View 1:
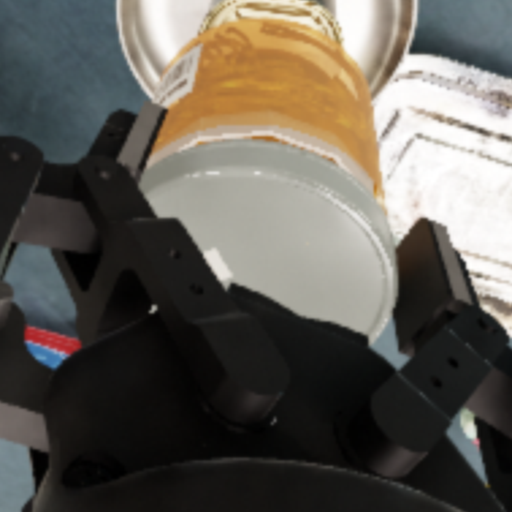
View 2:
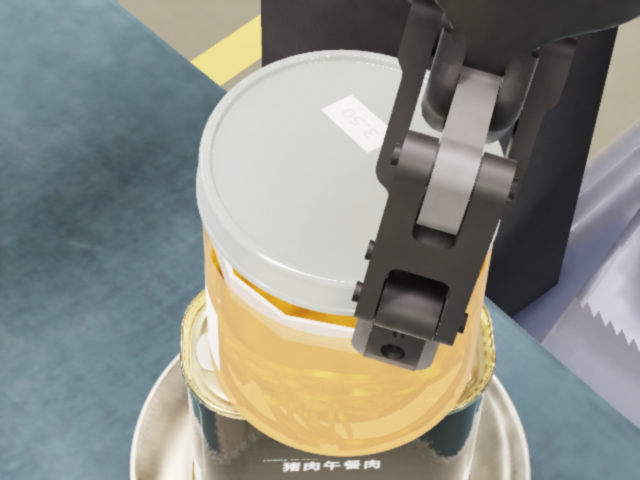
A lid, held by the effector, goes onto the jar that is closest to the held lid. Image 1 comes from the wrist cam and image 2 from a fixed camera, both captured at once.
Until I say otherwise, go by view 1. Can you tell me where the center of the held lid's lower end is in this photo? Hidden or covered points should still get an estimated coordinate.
[247, 261]
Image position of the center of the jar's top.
[251, 234]
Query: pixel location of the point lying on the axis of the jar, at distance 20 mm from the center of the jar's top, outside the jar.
[247, 281]
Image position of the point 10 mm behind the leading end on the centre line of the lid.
[245, 284]
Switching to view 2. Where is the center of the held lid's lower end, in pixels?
[349, 190]
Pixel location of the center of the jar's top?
[348, 217]
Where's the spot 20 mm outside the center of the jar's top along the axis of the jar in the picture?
[350, 173]
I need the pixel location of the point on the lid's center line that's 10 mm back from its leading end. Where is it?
[352, 167]
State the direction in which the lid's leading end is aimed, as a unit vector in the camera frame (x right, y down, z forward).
[-0.08, 0.60, 0.79]
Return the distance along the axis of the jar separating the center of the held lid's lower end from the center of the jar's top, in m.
0.0118
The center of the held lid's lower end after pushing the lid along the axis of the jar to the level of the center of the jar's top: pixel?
[347, 216]
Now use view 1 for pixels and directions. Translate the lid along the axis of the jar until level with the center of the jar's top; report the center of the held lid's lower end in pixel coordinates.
[250, 234]
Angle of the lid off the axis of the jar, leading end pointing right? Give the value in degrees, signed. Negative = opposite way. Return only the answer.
1.0
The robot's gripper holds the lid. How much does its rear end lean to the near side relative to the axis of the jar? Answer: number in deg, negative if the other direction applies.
3.7
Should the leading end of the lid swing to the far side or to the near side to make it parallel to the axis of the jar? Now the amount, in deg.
3.7 degrees to the near side
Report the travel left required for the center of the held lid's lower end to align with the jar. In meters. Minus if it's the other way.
-0.0004
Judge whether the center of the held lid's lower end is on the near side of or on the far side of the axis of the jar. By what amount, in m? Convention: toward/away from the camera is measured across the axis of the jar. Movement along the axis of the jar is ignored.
0.0001 m to the far side
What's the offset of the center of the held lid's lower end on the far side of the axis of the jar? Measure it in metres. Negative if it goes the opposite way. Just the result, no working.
0.0001
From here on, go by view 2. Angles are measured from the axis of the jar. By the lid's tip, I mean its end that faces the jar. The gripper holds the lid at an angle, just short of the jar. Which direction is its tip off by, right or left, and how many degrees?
Left, 3.4 degrees
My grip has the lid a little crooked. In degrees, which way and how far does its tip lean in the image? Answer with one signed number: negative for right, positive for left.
3.4°
